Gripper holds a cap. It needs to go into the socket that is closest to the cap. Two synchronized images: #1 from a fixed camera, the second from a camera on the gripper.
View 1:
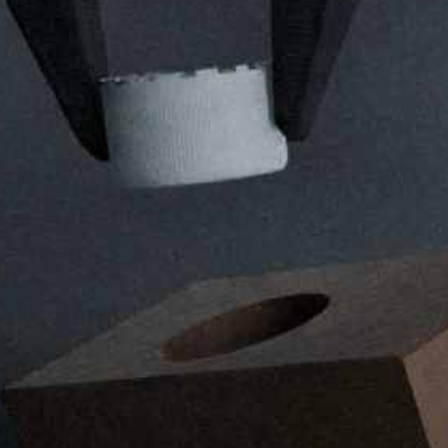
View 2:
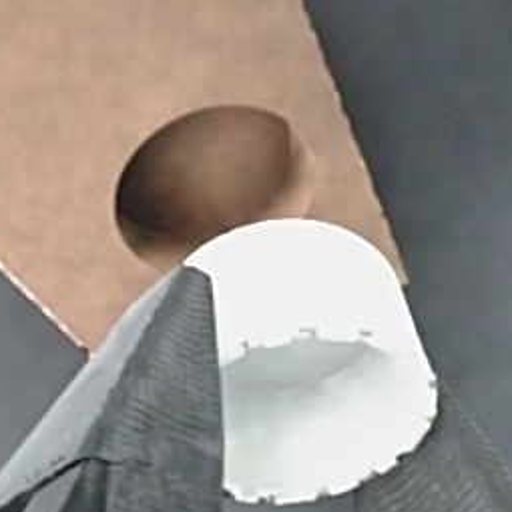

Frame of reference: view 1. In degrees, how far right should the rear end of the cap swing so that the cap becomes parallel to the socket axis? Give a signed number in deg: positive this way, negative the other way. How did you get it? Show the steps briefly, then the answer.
Leading end at (201, 177)
10 mm back along its center line: (194, 119)
If it were straight, that would be at (182, 121)
The difference has a component of 11.9 px right
At about 5.94 px/mm, that's 11.9 / 5.94 = 2.0 mm
Its rear end leans asin(2.0 / 10) = 12° that way, so its leading end points left
So: -12

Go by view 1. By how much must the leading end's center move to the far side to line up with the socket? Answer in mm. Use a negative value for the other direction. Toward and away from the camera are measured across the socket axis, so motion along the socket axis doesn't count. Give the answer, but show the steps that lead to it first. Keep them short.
View 1: leading end at (201, 177), socket at (244, 326)
View 2: leading end at (279, 309), socket at (219, 197)
Let g be the gap along the axis, d the offset away from view 1's camera, and s the offset to the right in view 1
s ≈ 0.9 mm
In view 1 it looks 26.2 mm out along the axis: 0.98 g + 0.22 d = 26.2
In view 2 it looks 0.5 mm across the axis (right is positive): -0.67 d - 0.75 s = 0.5
Solving: g = 27.1 mm, d = -1.8 mm
So: 1.8

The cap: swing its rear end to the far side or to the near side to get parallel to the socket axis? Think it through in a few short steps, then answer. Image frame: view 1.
Leading end at (201, 177)
10 mm back along its center line: (194, 119)
If it were straight, that would be at (182, 121)
The difference has a component of 0.6 px to the far side
At about 0.75 px/mm, that's 0.6 / 0.75 = 0.8 mm
Its rear end leans asin(0.8 / 10) = 5° that way, so its leading end points to the near side
So: Near side

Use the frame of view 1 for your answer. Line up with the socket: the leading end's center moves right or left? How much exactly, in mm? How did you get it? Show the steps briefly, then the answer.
Leading end at (201, 177), socket at (244, 326)
Gap along the axis ≈ 27.2 mm
Pushed straight in, it lands at (249, 326)
Its miss has a component of 5.1 px right
Scale that way ≈ 5.81 px/mm
Offset = 5.1 / 5.81 = 0.9 mm
So: 0.9 mm left
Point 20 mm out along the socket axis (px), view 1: (208, 217)
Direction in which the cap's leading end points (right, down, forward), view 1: [0.10, 0.99, 0.12]
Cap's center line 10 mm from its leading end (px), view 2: (290, 369)
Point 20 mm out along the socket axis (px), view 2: (262, 283)
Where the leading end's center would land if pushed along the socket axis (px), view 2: (217, 186)

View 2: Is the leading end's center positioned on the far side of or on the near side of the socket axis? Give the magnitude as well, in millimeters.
1.9 mm to the near side
